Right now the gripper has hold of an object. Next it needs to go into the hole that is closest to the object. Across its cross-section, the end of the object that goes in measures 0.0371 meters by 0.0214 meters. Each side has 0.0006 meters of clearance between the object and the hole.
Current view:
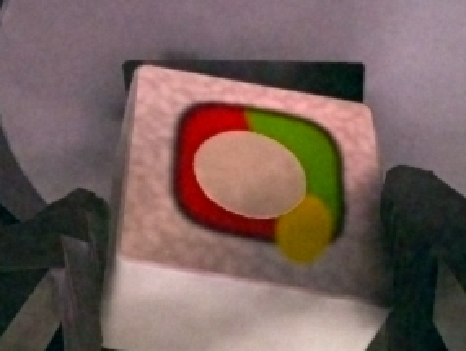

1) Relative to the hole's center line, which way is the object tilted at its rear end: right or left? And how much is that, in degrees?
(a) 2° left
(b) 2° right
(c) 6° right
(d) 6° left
c

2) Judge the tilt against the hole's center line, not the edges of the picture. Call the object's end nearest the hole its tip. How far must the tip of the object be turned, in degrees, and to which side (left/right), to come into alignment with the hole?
6 degrees, right

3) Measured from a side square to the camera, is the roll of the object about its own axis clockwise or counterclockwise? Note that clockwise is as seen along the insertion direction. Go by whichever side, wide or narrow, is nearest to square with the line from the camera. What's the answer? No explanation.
Clockwise

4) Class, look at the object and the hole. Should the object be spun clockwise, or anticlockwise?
anticlockwise

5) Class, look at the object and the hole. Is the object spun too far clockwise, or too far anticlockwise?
clockwise

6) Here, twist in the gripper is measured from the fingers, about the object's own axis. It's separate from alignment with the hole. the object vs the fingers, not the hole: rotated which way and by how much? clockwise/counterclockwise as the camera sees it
clockwise, 14°

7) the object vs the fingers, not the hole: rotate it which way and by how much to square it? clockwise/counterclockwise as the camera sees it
counterclockwise, 14°

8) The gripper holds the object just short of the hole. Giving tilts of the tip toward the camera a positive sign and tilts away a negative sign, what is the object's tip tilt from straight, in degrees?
+8°

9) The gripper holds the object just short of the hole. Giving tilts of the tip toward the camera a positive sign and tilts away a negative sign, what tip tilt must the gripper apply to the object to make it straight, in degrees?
-8°

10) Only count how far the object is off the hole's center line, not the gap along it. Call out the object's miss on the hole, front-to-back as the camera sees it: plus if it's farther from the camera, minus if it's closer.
-2.3 mm

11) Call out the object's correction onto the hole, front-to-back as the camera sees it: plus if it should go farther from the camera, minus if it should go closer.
+2.3 mm
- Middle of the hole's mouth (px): [242, 118]
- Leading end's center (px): [239, 127]
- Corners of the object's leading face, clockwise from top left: [136, 59], [374, 102], [331, 188], [116, 151]
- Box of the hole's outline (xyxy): [121, 59, 365, 176]
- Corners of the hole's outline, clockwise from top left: [121, 59], [365, 61], [360, 176], [136, 168]
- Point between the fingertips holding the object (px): [245, 211]
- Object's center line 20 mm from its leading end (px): [237, 227]
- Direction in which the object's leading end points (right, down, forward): [0.09, -0.75, 0.65]
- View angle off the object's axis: 46°
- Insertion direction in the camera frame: [0.20, -0.64, 0.74]
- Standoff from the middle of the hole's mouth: 5.7 mm
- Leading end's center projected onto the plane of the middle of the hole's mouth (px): [243, 107]
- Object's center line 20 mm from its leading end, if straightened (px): [224, 211]
